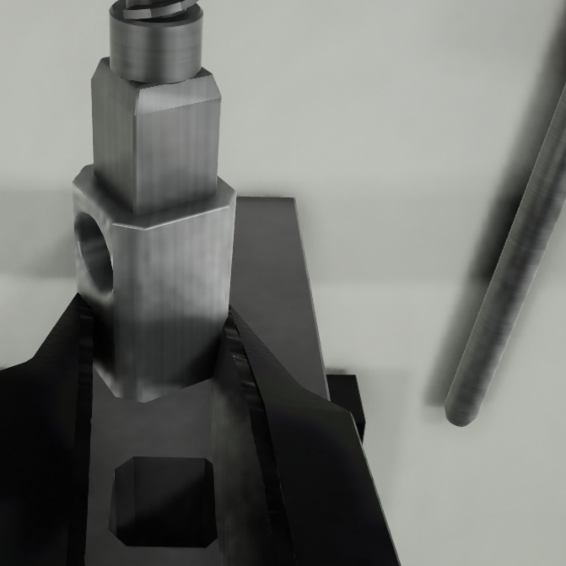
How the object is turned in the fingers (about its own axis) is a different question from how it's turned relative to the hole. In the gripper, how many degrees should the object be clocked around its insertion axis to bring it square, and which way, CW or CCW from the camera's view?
27.0° CW
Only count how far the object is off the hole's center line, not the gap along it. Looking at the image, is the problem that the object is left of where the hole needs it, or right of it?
It's left of it.
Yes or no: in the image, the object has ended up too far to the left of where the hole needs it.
Yes
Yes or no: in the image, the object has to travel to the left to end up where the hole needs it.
No
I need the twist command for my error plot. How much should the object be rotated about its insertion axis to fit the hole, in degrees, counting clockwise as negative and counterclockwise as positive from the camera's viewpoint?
-30.7°
